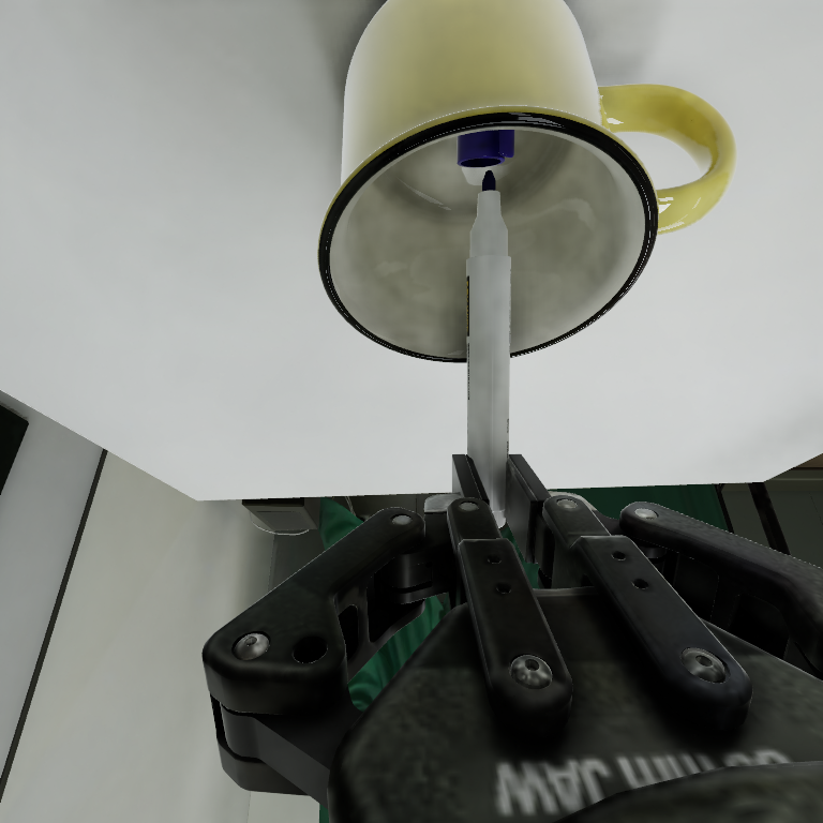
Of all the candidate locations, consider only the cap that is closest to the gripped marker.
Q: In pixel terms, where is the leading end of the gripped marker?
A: (489, 170)

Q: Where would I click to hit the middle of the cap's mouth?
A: (480, 162)

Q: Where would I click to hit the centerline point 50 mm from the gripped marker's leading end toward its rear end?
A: (488, 323)

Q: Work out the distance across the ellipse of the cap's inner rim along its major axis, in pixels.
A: 40 px

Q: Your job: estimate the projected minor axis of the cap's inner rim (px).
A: 9 px

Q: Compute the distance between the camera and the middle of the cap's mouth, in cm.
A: 17.3 cm

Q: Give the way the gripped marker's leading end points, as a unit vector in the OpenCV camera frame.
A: [-0.02, -0.99, -0.13]

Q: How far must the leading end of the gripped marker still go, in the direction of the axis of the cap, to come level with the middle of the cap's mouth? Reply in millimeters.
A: 2 mm

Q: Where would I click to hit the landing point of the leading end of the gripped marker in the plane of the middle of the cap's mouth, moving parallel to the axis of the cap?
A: (489, 162)

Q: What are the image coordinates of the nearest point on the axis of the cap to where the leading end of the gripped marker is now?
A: (480, 170)

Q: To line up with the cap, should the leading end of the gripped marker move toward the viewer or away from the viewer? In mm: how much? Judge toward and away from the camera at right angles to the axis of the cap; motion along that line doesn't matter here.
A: 0 mm

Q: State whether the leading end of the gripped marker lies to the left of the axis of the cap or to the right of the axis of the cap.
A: Right

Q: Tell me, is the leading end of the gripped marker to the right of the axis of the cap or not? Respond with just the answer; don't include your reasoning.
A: Yes

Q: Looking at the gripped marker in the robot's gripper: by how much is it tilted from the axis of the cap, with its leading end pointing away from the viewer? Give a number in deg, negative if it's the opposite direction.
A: +9

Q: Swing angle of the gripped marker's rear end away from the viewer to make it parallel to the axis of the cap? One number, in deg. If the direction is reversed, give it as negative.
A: +9

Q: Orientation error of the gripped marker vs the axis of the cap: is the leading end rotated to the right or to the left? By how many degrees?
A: Left, 1°

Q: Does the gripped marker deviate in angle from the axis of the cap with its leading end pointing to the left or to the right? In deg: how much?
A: Left, 1°
